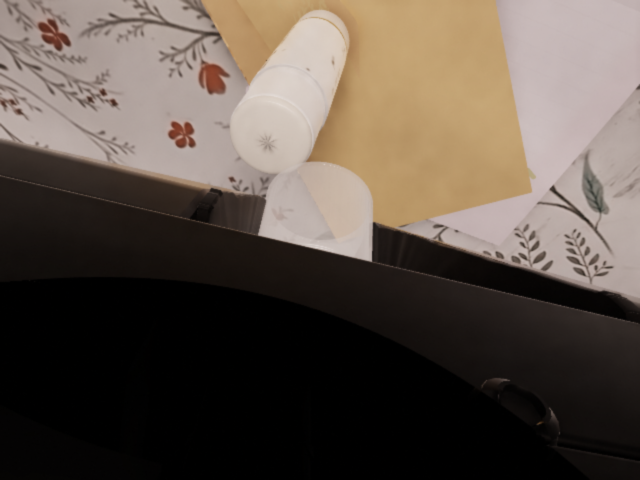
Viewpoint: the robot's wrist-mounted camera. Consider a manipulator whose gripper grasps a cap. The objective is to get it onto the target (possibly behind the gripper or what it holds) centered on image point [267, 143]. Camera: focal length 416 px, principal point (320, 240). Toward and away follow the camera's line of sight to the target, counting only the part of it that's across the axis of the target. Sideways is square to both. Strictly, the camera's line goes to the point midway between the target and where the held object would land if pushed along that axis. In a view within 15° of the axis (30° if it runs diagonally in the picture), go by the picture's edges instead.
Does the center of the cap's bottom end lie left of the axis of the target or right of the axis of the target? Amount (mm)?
17.7 mm right

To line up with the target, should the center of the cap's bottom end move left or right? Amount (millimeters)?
17.7 mm left

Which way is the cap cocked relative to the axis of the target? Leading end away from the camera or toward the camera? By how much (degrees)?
3.7° toward

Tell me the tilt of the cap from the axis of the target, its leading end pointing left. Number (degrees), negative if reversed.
6.0

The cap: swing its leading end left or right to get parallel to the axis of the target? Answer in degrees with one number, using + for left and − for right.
-6.0

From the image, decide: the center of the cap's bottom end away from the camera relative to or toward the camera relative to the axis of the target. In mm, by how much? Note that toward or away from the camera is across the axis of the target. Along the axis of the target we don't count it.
1.1 mm away

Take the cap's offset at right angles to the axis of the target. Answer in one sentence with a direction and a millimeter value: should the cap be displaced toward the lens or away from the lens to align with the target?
It should be displaced 1.1 mm toward the lens.

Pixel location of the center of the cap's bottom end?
(319, 205)

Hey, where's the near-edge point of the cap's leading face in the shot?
(339, 165)

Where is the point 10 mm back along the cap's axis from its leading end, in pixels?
(315, 234)

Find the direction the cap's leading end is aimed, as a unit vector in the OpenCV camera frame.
[0.08, -0.73, 0.68]

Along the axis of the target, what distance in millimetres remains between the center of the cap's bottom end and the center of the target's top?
15.5 mm

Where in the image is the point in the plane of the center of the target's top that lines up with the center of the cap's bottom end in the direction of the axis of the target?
(328, 171)

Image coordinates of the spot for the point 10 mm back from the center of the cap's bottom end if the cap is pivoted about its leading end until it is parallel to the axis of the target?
(312, 230)

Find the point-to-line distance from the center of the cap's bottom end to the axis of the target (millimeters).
17.8
